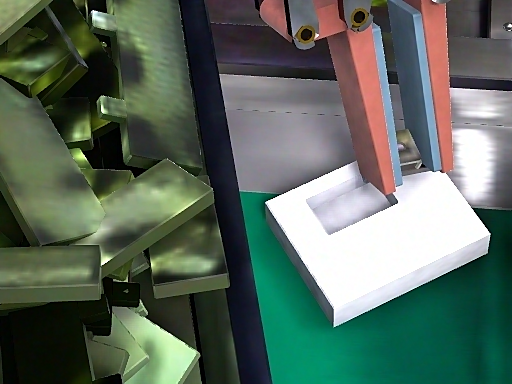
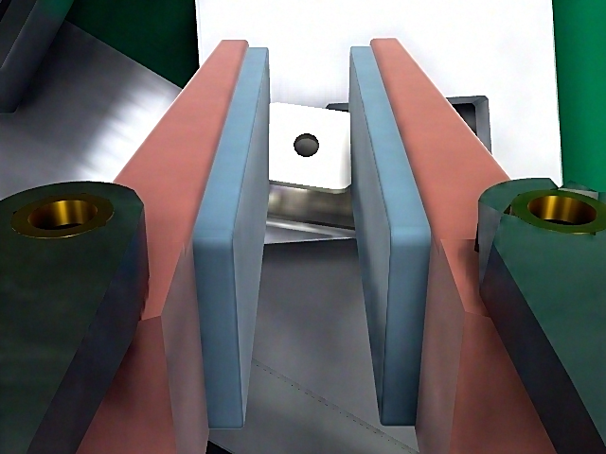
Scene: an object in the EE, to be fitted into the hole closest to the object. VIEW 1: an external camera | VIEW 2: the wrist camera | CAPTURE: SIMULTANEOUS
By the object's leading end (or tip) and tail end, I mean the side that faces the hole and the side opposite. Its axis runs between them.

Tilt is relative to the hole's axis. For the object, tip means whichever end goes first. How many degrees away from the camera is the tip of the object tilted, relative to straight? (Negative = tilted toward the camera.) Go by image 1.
13°

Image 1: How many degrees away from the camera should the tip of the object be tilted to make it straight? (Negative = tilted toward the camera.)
-13°

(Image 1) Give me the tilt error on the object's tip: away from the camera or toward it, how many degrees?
Away from the camera, 13°

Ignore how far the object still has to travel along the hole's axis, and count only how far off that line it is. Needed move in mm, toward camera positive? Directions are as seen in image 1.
15 mm

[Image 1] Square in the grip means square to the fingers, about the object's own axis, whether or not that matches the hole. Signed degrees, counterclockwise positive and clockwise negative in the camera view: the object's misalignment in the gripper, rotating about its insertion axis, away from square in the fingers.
-9°

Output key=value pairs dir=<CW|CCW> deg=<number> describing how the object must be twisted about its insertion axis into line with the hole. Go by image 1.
dir=CCW deg=13

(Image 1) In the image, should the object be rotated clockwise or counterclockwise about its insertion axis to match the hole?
counterclockwise

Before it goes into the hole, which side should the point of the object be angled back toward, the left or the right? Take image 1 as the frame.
It should be angled back toward the right.

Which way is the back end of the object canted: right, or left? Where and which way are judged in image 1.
It's canted right.

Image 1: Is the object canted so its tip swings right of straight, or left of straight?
Left

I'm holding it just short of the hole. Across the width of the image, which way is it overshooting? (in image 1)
To the right.
